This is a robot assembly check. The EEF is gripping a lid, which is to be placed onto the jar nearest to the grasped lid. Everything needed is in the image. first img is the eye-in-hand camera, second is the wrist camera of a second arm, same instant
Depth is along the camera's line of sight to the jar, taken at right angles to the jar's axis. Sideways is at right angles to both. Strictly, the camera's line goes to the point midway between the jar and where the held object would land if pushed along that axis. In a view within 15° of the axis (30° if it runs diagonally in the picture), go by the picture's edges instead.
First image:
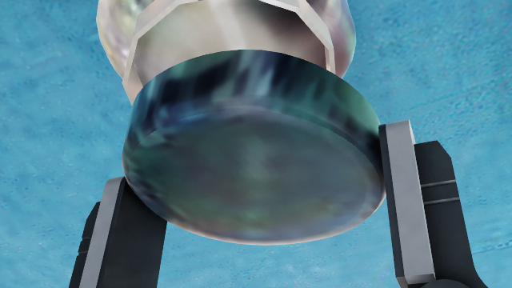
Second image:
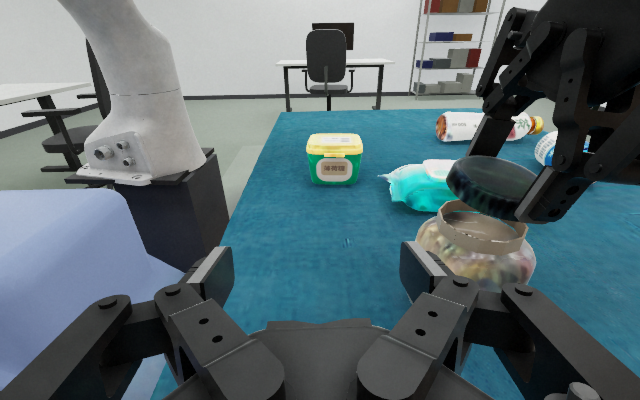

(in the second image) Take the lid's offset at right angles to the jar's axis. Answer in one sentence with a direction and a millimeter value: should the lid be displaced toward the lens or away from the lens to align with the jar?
It should be displaced 7 mm toward the lens.

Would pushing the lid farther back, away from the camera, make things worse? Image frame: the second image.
Yes

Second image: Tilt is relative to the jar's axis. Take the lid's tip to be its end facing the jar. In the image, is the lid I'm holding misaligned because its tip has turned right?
No

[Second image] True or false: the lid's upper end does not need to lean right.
true

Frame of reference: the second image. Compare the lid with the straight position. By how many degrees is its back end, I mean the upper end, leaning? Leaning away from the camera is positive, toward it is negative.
-2°

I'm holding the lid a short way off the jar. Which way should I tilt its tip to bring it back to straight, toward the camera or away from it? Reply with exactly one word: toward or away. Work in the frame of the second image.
toward

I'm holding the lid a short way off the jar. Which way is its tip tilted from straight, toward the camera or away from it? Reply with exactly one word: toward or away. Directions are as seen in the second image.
away

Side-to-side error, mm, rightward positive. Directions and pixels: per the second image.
1 mm

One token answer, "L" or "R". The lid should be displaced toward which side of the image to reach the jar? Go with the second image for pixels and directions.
L
